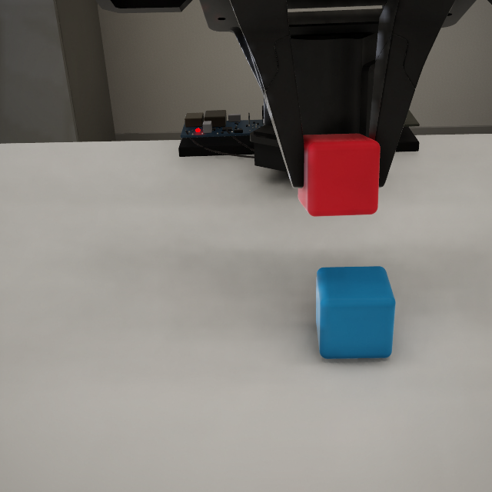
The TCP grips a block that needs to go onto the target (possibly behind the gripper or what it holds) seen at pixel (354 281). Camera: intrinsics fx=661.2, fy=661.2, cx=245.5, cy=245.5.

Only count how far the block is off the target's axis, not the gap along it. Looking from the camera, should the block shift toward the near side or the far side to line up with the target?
Near side
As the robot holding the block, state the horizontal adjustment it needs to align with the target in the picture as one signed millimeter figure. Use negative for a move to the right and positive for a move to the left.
-7.5 mm
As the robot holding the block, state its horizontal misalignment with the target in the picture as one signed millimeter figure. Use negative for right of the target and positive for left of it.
+7.5 mm
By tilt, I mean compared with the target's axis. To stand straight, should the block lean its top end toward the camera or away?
toward
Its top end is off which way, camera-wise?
Away from the camera.
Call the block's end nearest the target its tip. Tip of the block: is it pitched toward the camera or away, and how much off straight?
Toward, 12°
